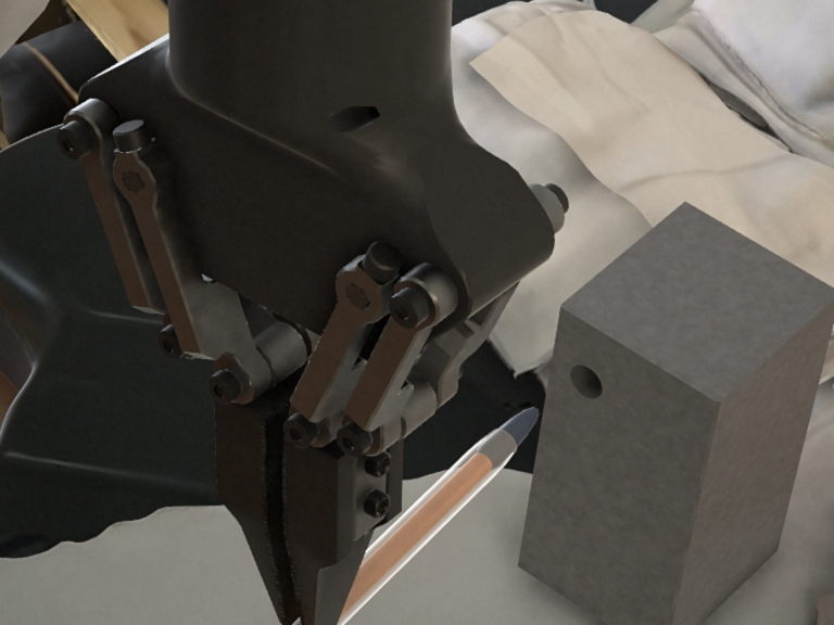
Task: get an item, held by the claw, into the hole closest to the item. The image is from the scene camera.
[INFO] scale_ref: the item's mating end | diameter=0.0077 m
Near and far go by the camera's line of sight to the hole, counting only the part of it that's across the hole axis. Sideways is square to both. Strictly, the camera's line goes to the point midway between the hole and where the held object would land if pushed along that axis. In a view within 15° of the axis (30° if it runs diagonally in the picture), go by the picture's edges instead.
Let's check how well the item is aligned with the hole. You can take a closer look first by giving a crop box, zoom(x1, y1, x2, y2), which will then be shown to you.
zoom(470, 330, 670, 530)
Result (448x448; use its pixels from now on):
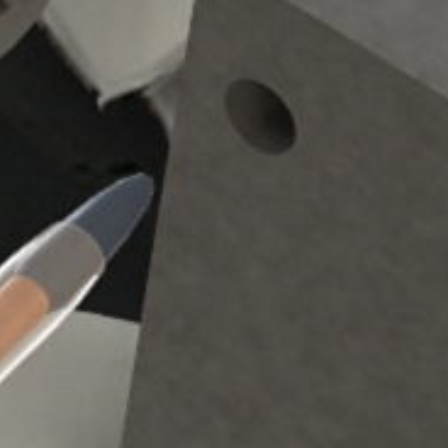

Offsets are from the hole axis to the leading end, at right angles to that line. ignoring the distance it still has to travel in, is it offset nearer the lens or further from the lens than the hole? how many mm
nearer the lens, 2.7 mm

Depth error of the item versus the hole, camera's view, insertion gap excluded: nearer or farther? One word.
nearer

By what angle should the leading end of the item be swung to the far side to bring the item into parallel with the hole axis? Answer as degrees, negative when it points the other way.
4

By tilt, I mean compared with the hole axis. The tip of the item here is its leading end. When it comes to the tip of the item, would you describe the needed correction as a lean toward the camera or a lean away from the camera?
Away

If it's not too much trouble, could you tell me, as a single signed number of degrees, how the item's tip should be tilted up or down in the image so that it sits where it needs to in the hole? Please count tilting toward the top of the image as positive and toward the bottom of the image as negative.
-3°
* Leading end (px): (148, 179)
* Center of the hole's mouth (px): (260, 116)
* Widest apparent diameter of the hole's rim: 89 px
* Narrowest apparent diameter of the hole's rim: 55 px
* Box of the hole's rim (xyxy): [224, 78, 296, 155]
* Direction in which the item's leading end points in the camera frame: [0.62, -0.57, 0.54]

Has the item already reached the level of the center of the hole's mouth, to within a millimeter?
No
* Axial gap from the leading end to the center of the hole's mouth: 17.2 mm
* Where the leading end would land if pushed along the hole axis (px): (256, 86)
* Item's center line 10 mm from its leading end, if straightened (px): (84, 234)
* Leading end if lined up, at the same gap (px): (152, 209)
